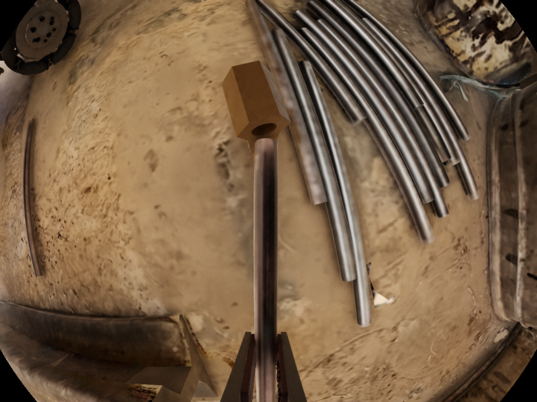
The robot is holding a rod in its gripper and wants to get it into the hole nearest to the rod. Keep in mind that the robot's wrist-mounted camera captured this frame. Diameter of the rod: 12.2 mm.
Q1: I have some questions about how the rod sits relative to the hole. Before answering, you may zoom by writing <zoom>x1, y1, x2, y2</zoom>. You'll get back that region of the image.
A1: <zoom>210, 90, 330, 210</zoom>
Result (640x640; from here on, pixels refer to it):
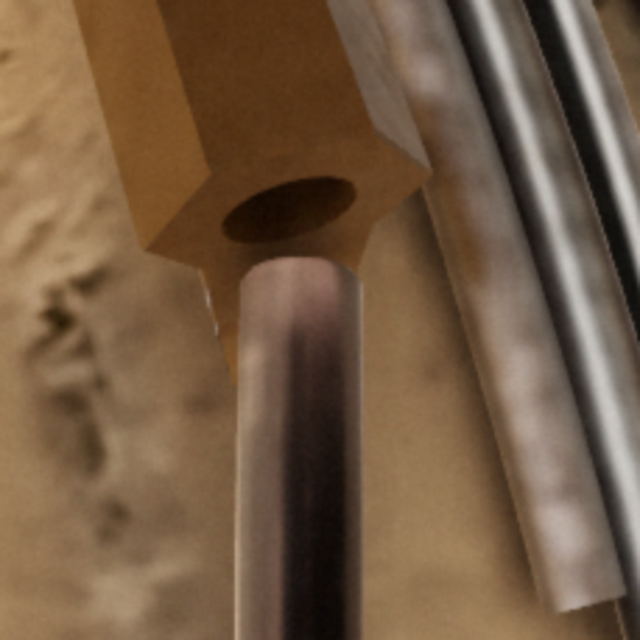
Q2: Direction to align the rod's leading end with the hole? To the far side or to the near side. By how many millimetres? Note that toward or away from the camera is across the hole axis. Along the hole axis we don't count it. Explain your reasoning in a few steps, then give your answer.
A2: Leading end at [301, 276], hole at [289, 211]
Gap along the axis ≈ 3.4 mm
Pushed straight in, it lands at [291, 246]
Its miss has a component of 34.2 px to the far side
Scale that way ≈ 3.76 px/mm
Offset = 34.2 / 3.76 = 9.1 mm
=> 9.1 mm to the near side
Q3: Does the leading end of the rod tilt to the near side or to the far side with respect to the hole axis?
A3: Far side
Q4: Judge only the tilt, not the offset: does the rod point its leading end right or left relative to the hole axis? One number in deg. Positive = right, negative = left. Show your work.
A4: Leading end at [301, 276]
20 mm back along its center line: [300, 468]
If it were straight, that would be at [359, 461]
The difference has a component of 58.5 px left
At about 10.26 px/mm, that's 58.5 / 10.26 = 5.7 mm
Its tail end leans asin(5.7 / 20) = 17° that way, so its leading end points right
=> 17
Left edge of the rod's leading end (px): [240, 279]
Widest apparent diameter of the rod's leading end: 122 px
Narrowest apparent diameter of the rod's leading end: 44 px
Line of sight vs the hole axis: 67 degrees
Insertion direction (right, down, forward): [-0.29, -0.96, 0.07]
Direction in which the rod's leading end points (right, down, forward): [0.00, -1.00, 0.09]
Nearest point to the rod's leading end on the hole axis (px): [300, 243]
